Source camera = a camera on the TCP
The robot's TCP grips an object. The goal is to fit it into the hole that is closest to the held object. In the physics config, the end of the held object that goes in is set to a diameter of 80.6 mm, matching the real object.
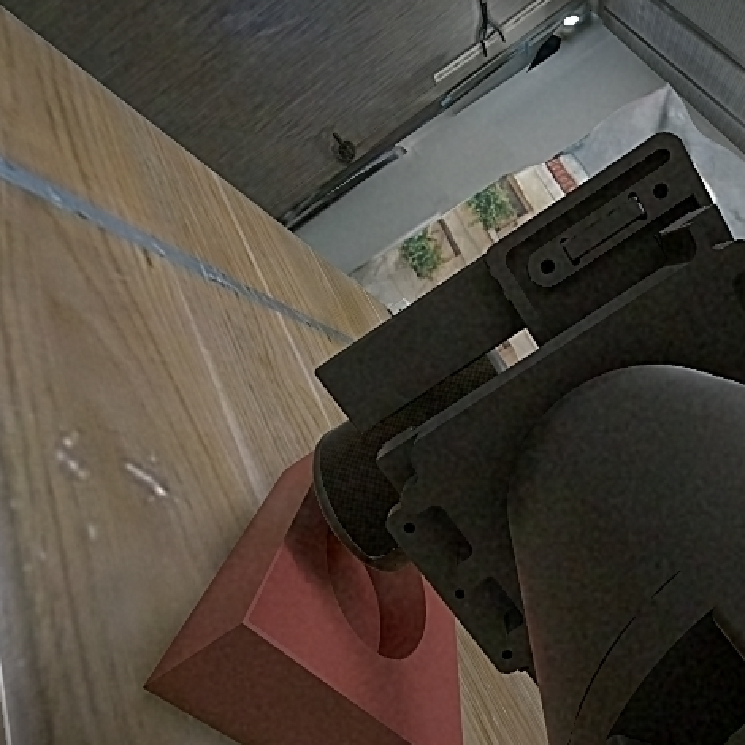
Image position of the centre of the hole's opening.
[381, 571]

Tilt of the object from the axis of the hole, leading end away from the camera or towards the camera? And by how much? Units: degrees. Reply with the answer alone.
towards, 1 deg

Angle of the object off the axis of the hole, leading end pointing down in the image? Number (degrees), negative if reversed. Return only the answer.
-1

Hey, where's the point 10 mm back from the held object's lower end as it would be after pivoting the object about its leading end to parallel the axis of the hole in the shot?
[379, 488]

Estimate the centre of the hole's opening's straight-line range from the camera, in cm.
24.4 cm

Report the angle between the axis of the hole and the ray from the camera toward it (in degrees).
59 deg

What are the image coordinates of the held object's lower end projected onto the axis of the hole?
[411, 552]

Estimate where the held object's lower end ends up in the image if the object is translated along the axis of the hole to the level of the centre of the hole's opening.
[333, 518]

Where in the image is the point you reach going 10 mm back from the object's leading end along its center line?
[380, 488]

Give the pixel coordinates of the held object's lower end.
[364, 498]

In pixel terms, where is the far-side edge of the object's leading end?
[393, 486]

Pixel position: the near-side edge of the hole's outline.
[339, 608]

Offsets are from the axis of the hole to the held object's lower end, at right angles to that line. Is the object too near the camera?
Yes

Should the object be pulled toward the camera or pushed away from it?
pushed

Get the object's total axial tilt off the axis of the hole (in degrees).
1 deg
